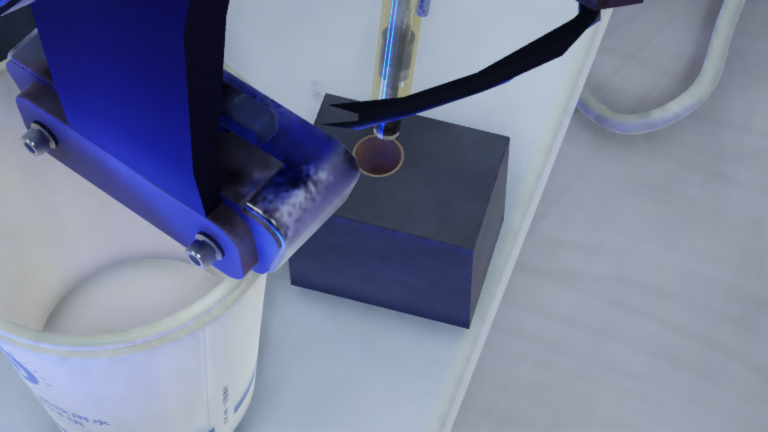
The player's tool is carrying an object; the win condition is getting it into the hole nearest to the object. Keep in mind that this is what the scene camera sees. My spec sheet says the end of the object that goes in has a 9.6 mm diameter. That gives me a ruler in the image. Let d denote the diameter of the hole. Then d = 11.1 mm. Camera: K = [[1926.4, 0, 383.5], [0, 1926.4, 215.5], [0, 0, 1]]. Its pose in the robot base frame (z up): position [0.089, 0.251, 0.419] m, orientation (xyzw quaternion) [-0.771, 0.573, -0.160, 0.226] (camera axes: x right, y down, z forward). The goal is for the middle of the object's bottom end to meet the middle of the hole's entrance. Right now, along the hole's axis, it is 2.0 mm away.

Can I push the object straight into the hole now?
Not yet. Tilt the object's top 6 degrees to the left and 10 degrees nearer to the camera, pivoting on its leading end. Shift the object 2.1 mm to the left and 5.6 mm nearer to the camera. Then slide it straight in.

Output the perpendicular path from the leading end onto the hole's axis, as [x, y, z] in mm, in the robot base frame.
[-6.0, 0.2, 0.0]

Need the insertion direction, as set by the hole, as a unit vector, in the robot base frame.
[0.00, 0.00, -1.00]

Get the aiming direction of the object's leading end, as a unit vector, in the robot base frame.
[-0.20, 0.05, -0.98]
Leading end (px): (386, 130)
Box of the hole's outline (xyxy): [354, 136, 401, 174]
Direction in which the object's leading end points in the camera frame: [-0.09, 0.67, 0.73]
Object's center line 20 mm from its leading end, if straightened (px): (385, 80)
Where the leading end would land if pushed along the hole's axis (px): (386, 135)
